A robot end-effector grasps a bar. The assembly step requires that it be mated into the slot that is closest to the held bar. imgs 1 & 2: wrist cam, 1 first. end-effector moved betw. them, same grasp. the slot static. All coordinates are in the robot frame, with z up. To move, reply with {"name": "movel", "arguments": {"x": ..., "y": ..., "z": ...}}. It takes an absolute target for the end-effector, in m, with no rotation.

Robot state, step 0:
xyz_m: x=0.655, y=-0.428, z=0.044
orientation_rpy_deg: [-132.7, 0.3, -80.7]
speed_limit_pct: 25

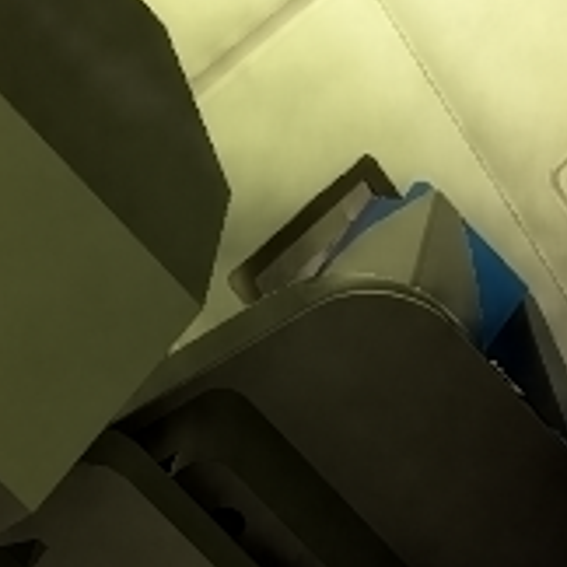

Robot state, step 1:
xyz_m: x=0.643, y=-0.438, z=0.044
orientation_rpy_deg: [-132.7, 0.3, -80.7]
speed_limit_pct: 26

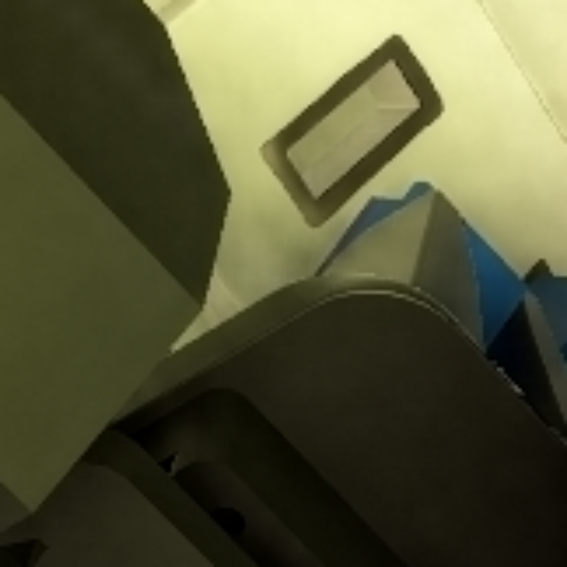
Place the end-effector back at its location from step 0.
{"name": "movel", "arguments": {"x": 0.655, "y": -0.428, "z": 0.044}}
